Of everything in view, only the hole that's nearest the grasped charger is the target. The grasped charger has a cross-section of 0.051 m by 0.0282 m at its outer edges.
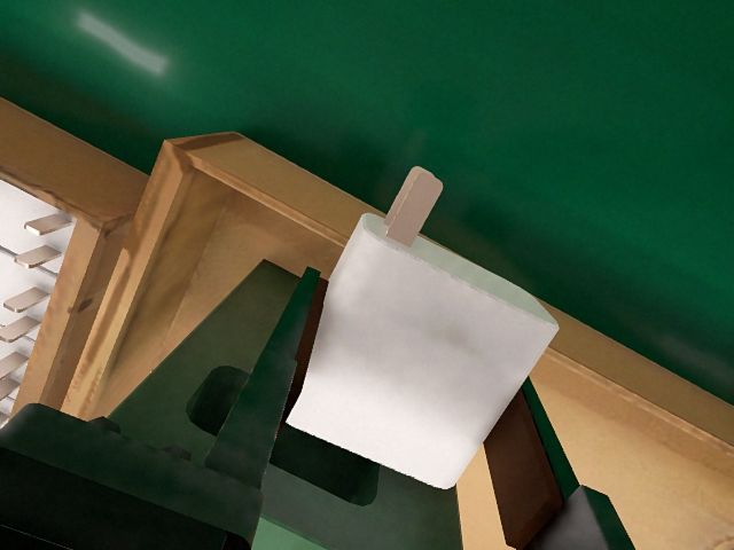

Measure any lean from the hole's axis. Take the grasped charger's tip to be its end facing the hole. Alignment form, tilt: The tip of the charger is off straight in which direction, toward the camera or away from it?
The tip is off straight by 3° toward the camera.
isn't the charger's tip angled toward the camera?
yes
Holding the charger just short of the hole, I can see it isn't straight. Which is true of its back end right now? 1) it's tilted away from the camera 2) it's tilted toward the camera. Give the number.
1
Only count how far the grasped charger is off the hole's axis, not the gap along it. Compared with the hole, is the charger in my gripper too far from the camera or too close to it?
It's too far from the camera.
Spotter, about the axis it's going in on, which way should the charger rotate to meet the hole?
Clockwise
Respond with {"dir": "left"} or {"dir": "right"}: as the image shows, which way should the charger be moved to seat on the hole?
{"dir": "left"}
